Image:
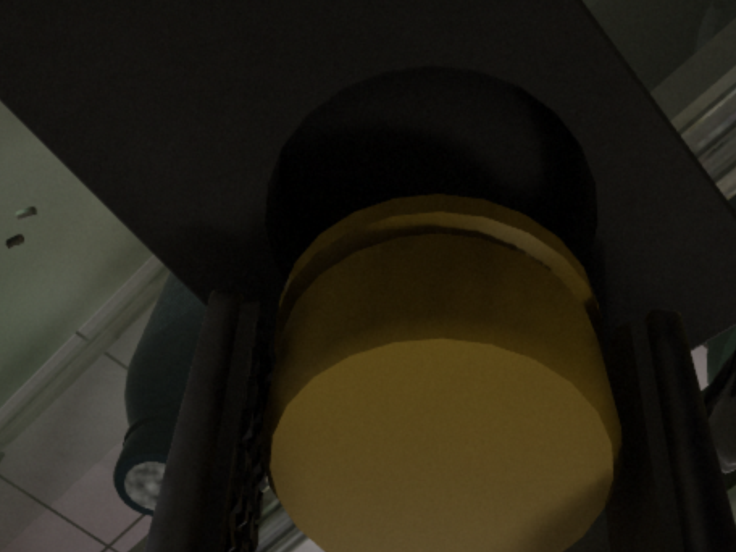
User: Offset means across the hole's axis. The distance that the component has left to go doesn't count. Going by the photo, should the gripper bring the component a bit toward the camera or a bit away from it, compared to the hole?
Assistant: A bit toward the camera, 14.6 mm.
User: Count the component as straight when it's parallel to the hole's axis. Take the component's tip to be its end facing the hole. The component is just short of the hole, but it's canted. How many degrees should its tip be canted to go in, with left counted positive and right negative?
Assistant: +2°
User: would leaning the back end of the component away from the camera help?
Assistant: no
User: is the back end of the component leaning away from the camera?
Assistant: yes
